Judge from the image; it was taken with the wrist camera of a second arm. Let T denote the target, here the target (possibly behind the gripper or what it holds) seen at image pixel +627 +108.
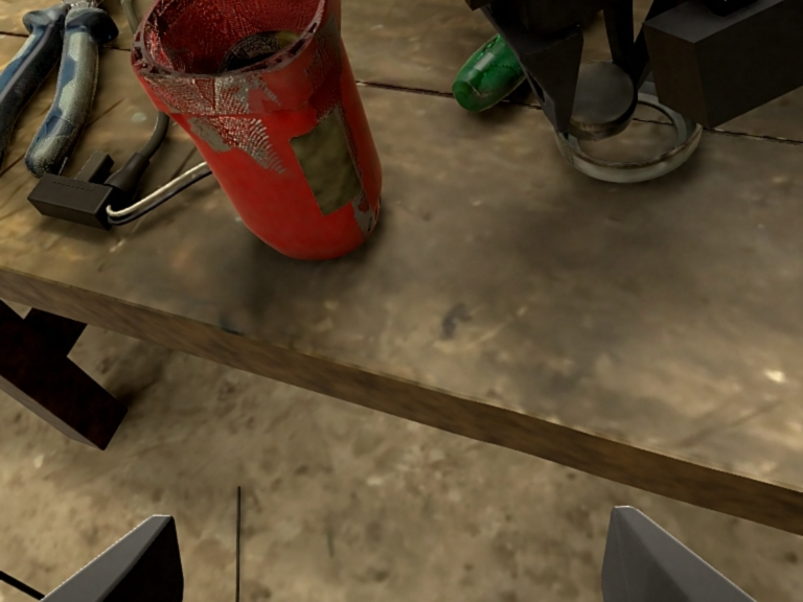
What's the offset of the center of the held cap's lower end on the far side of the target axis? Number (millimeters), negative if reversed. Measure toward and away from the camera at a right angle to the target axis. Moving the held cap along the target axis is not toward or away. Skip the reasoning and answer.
-12.0
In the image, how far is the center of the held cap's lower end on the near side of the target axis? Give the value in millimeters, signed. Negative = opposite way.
12.0
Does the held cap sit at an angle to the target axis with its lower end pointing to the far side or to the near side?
Far side
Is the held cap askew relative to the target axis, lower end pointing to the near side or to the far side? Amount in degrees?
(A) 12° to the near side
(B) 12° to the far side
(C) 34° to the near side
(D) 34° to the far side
B
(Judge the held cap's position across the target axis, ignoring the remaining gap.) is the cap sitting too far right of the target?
no
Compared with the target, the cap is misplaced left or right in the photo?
Left
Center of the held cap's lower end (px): (594, 108)
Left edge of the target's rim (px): (556, 110)
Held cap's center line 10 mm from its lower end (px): (596, 94)
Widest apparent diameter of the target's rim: 145 px
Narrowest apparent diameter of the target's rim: 101 px
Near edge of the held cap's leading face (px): (593, 142)
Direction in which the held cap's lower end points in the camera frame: [0.15, 0.33, 0.93]
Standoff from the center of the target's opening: 12.8 mm
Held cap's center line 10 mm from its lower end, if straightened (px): (594, 89)
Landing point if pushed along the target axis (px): (594, 130)
